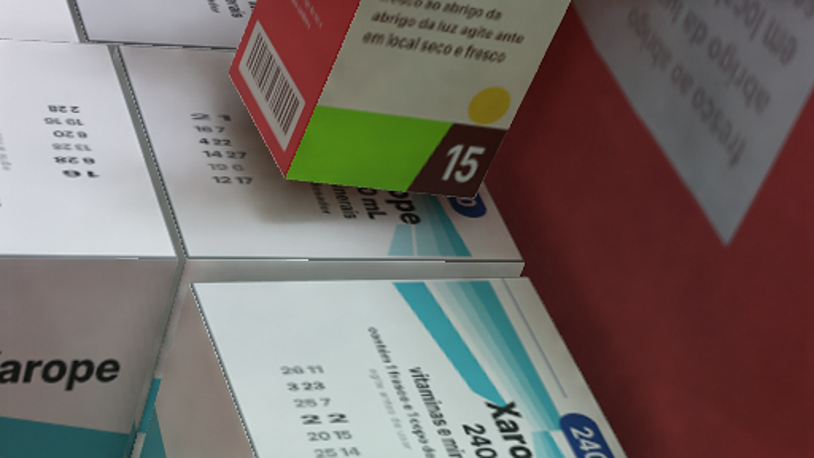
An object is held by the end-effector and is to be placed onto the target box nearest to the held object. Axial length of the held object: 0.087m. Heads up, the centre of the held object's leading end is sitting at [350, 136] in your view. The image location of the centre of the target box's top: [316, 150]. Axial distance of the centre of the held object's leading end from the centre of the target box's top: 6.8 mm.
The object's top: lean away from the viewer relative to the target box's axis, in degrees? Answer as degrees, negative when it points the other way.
+7
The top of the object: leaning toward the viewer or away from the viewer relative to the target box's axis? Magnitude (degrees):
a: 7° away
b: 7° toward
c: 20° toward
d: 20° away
a
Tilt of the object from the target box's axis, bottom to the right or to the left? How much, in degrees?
5° left
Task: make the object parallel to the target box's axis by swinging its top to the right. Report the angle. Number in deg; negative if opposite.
-5
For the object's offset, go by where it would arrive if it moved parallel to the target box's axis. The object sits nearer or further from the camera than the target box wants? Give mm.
Nearer, 2 mm.
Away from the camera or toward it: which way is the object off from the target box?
toward
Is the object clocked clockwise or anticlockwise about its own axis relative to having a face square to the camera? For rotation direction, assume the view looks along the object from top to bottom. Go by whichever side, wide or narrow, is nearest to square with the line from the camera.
anticlockwise
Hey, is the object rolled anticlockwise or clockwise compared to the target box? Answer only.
anticlockwise
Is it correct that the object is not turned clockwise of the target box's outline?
Yes
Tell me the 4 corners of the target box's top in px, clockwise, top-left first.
[113, 42], [425, 59], [528, 262], [185, 259]
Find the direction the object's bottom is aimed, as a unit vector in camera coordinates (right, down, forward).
[-0.37, 0.79, 0.49]
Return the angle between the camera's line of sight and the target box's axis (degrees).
55
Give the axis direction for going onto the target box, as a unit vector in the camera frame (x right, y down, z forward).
[-0.27, 0.76, 0.59]
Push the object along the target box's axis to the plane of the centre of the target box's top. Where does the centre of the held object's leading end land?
[340, 165]
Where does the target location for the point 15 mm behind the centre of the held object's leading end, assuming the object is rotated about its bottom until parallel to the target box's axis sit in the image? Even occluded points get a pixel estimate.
[371, 70]
